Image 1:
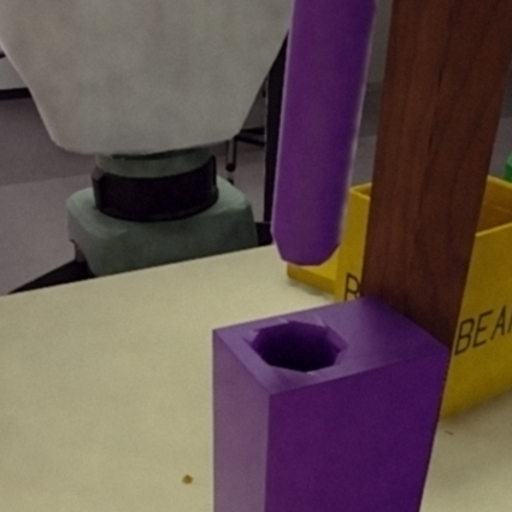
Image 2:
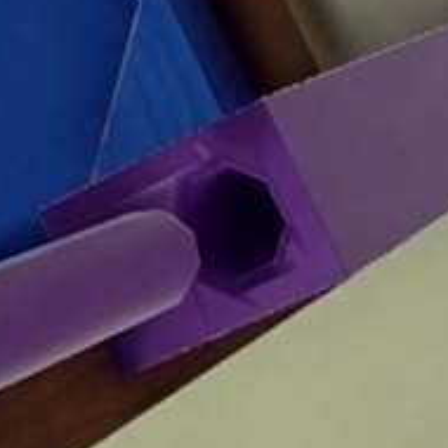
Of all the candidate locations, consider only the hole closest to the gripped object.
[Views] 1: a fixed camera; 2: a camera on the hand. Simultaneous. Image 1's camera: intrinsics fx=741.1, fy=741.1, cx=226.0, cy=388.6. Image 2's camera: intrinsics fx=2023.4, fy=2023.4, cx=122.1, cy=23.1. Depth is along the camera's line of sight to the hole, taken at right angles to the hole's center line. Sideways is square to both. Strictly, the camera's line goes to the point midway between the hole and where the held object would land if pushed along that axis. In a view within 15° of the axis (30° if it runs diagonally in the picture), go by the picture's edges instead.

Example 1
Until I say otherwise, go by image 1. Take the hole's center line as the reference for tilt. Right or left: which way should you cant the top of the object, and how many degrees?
Left, 3 degrees
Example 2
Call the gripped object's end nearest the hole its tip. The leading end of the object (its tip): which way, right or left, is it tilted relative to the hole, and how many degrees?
Left, 3°
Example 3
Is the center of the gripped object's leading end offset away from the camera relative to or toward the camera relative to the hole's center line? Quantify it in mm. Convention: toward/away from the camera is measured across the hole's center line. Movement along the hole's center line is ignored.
0.5 mm toward
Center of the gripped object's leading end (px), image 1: (303, 257)
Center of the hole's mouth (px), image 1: (299, 345)
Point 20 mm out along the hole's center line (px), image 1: (308, 215)
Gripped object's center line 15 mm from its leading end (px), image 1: (316, 146)
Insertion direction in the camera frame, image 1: [0.00, 0.83, 0.56]
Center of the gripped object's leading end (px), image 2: (167, 252)
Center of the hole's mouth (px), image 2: (226, 225)
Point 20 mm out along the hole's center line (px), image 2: (138, 270)
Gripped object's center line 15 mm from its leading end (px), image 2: (88, 286)
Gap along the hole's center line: 14.3 mm
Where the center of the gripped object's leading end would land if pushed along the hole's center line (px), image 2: (228, 221)
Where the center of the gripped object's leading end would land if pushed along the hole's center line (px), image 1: (297, 347)
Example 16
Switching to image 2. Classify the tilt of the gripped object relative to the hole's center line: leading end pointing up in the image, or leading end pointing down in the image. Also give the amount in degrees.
2° down
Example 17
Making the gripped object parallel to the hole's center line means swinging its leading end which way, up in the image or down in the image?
Up
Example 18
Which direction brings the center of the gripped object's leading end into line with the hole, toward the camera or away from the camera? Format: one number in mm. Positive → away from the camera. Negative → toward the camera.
+0.5
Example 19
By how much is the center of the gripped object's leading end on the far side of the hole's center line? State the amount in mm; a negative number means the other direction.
-0.5
